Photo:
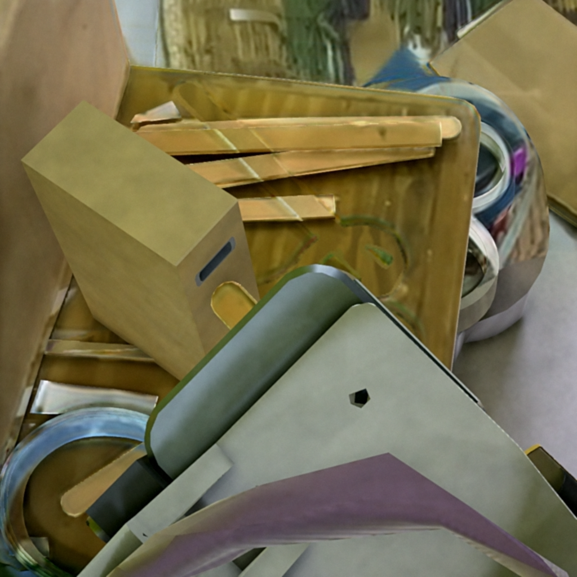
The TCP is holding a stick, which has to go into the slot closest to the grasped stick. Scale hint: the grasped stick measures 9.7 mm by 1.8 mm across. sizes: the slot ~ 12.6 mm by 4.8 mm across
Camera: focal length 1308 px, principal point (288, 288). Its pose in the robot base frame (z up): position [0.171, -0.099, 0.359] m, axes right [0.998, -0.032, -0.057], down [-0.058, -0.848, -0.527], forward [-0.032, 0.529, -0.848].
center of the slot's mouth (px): (215, 261)
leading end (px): (217, 287)
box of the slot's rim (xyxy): [198, 240, 232, 283]
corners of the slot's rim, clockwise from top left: (229, 240), (232, 249), (201, 283), (198, 273)
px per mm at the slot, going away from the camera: 1.6
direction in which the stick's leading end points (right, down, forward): [-0.65, -0.68, 0.34]
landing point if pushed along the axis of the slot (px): (192, 270)
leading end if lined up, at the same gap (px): (239, 277)
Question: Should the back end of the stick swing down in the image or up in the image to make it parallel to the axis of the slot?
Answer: up
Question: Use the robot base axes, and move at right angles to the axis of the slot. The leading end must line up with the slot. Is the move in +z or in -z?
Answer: -z
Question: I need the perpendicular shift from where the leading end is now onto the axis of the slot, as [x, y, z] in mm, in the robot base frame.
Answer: [5.3, 6.1, -5.5]
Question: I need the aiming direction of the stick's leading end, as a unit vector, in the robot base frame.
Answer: [-0.62, 0.77, 0.11]
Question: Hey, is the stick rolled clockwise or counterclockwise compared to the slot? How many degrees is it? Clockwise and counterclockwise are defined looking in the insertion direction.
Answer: counterclockwise, 26°
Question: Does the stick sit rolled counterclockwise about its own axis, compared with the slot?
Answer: yes
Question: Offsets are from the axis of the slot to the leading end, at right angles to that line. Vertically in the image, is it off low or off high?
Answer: Low
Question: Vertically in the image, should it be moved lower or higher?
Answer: Higher
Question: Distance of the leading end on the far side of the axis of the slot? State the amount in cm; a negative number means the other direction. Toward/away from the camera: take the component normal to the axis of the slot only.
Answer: -0.8
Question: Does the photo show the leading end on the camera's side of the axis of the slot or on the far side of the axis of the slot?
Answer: camera's side
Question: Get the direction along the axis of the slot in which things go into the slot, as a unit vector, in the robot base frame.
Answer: [-0.75, 0.66, 0.00]
